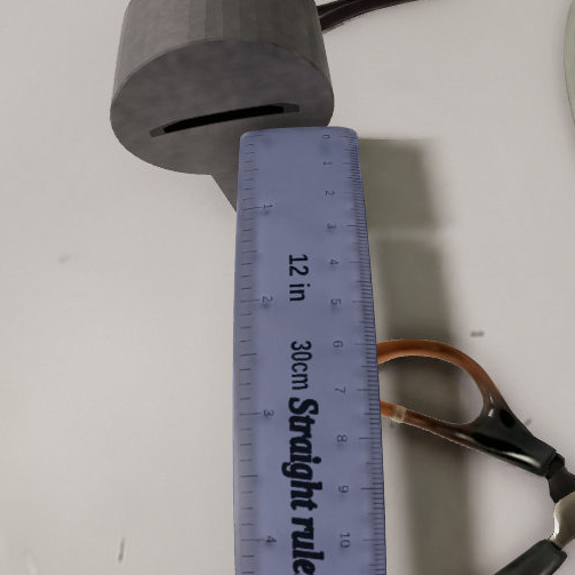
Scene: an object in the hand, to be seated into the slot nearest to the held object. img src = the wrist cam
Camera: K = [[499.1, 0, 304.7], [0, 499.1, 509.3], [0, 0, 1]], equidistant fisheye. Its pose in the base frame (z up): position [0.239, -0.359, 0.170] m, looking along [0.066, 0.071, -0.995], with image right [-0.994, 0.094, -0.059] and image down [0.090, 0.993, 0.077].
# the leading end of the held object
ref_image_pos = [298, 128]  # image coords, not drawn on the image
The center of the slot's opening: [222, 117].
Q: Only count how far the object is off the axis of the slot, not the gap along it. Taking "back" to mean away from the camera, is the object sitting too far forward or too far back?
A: too far back
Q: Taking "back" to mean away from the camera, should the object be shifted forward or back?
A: forward
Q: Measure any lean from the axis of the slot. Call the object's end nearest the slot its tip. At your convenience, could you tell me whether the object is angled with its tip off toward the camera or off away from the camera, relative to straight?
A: Away
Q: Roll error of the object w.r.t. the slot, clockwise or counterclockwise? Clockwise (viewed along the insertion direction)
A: Clockwise
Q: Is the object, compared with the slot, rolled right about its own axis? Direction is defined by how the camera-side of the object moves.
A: Yes
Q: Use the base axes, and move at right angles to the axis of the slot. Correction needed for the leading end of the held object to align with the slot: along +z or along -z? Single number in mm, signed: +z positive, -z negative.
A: 3.4
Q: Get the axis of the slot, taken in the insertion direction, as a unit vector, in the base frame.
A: [0.00, -1.00, 0.00]
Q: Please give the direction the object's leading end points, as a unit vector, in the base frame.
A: [-0.06, -0.99, -0.12]
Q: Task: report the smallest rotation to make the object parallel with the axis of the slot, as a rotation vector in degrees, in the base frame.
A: [-7, 0, 3]
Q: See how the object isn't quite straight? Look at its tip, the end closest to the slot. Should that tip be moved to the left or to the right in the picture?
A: Left
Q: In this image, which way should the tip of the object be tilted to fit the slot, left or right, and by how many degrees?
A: Left, 4 degrees
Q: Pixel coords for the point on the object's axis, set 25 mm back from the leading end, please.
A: [300, 196]
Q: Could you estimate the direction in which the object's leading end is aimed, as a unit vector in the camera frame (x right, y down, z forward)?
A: [-0.03, -1.00, 0.04]
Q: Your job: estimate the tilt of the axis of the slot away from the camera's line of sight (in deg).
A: 48
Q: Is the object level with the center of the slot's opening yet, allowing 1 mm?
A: No
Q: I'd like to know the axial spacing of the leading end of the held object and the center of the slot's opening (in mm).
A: 5.4
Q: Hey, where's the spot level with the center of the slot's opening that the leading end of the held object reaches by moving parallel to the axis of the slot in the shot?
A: [296, 114]
